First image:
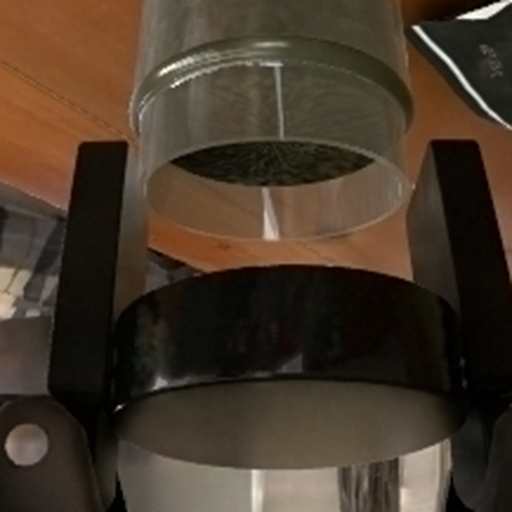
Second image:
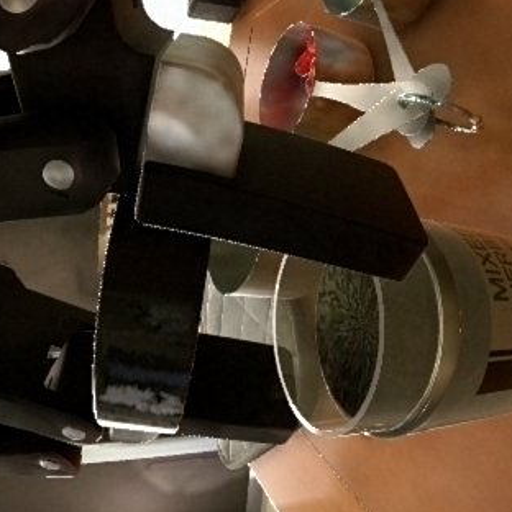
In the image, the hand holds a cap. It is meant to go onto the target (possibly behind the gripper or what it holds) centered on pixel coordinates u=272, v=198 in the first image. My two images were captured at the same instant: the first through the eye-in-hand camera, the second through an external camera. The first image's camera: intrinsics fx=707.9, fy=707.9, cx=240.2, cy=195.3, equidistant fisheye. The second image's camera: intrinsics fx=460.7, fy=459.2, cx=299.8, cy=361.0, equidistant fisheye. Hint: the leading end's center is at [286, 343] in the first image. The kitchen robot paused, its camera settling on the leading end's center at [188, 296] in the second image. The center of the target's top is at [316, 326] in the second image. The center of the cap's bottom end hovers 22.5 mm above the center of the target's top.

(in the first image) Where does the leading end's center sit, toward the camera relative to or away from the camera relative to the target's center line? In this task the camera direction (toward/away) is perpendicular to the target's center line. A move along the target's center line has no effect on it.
Toward

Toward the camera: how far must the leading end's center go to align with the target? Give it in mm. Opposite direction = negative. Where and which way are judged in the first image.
-5

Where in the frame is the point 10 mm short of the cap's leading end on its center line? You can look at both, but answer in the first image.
[287, 417]

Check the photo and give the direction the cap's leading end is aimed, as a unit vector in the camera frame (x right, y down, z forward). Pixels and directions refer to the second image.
[0.94, 0.11, 0.33]

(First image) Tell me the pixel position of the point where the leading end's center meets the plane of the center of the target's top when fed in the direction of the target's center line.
[285, 183]

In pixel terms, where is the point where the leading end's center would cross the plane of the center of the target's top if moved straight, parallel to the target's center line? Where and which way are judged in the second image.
[310, 297]

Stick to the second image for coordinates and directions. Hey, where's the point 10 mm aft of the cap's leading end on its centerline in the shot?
[128, 288]

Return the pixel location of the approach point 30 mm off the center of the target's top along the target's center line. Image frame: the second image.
[146, 330]

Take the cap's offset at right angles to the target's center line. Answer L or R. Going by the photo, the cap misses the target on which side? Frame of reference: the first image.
R

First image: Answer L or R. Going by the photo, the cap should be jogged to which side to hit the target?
L

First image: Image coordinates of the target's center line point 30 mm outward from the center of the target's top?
[272, 405]

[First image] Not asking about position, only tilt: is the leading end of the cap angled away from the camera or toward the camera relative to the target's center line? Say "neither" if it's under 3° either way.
Away

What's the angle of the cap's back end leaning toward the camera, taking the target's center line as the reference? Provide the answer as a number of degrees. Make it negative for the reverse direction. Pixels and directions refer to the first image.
11

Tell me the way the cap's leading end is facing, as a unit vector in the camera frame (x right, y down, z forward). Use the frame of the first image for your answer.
[0.02, -0.83, 0.56]
